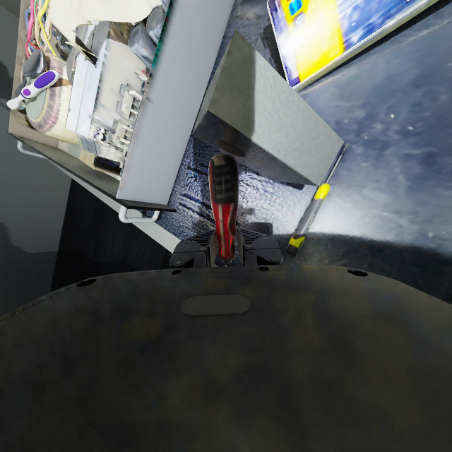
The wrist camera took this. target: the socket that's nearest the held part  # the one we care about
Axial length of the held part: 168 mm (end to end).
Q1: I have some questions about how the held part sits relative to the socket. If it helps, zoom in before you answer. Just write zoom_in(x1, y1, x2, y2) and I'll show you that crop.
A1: zoom_in(100, 90, 260, 250)
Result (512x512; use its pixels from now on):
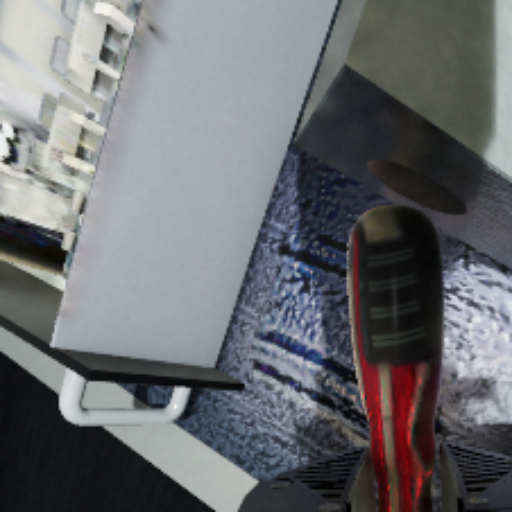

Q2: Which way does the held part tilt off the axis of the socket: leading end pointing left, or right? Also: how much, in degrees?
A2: left, 26 degrees

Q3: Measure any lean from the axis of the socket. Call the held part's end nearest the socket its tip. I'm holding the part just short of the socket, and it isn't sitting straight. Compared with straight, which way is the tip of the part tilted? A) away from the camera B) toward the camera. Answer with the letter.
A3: A

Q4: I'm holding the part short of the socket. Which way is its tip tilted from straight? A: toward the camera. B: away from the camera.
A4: B

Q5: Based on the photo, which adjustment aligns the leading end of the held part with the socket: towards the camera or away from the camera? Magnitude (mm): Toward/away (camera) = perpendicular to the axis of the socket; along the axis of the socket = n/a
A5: Hard to tell from this view: somewhere between 11.0 mm towards and 0.0 mm. I'd look again from closer, or from another side.
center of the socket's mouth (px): [417, 189]
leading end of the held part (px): [392, 206]
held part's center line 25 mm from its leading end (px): [396, 285]
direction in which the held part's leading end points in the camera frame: [-0.05, -0.98, -0.21]
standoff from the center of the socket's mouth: 5.6 mm
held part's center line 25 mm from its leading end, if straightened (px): [363, 279]
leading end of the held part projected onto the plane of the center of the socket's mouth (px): [399, 188]
